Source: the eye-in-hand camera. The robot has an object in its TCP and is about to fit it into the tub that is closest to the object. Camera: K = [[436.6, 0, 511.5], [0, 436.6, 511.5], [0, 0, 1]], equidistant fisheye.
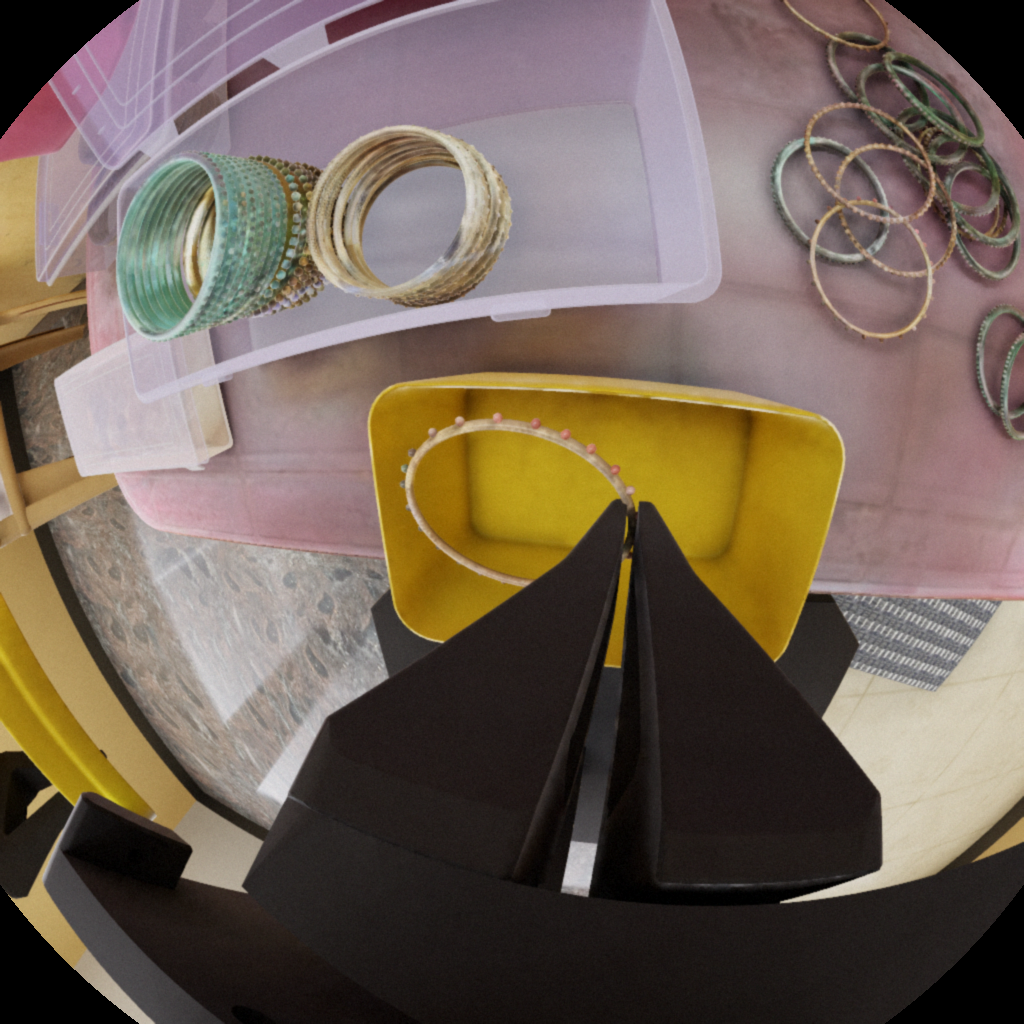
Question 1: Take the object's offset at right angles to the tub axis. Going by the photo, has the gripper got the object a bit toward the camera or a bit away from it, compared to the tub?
A bit toward the camera, 8 mm.

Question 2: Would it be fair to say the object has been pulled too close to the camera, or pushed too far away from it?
pulled

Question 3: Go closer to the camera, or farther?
Farther.

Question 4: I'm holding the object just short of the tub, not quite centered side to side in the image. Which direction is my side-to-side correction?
Rightward.

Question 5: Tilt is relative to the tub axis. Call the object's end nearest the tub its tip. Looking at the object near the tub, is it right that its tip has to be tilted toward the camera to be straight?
No

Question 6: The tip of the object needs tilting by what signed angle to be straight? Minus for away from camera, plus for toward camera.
-24°

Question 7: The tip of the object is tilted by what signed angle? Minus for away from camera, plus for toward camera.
+24°
